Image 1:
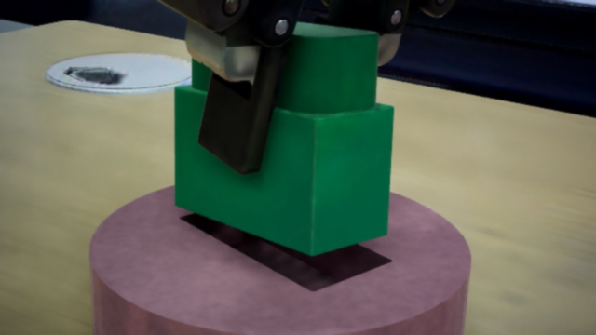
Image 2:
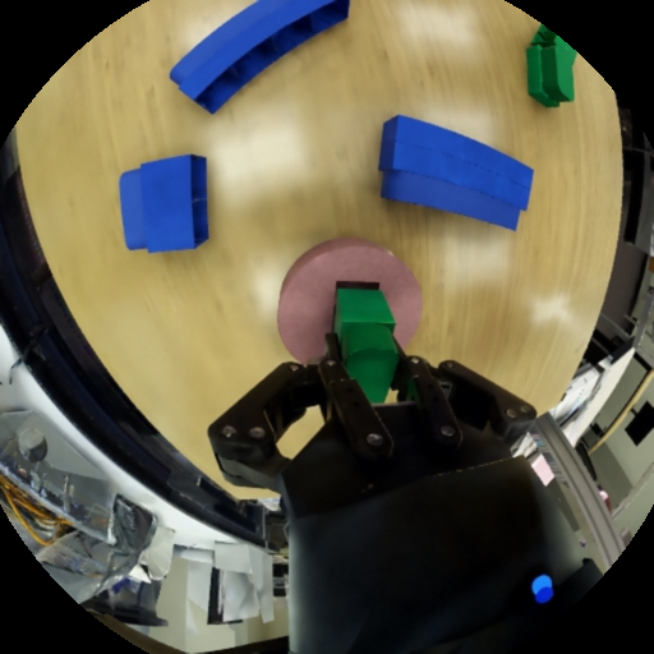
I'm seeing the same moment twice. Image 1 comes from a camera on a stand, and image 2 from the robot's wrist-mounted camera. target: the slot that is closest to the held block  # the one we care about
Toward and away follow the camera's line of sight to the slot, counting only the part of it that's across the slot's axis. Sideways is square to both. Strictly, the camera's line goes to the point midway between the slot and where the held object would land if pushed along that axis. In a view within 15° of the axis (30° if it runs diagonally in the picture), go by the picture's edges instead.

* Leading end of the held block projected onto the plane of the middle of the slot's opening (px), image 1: (276, 236)
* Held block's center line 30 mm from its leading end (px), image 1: (279, 121)
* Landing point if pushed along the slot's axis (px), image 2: (353, 322)
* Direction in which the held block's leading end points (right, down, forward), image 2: [-0.03, -0.60, 0.80]
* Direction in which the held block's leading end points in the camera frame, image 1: [-0.03, 0.97, 0.24]
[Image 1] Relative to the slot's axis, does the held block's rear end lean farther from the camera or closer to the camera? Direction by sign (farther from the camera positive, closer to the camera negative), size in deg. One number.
6
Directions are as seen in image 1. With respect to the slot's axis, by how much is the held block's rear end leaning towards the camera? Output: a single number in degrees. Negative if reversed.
-6
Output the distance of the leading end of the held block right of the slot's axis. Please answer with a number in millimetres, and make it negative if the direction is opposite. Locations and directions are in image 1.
-1.6
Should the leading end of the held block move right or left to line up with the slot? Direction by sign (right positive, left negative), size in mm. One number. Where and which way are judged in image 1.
1.6
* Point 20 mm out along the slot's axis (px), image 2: (359, 335)
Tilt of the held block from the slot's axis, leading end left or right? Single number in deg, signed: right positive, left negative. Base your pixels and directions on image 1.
0
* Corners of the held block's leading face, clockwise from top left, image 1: (173, 205), (248, 189), (389, 234), (311, 256)
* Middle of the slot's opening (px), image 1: (281, 238)
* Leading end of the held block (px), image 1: (276, 219)
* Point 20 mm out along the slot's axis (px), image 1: (283, 176)
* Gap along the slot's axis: 5.8 mm
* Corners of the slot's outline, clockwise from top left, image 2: (336, 280), (380, 282), (367, 353), (329, 354)
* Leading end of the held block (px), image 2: (355, 326)
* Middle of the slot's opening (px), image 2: (353, 320)
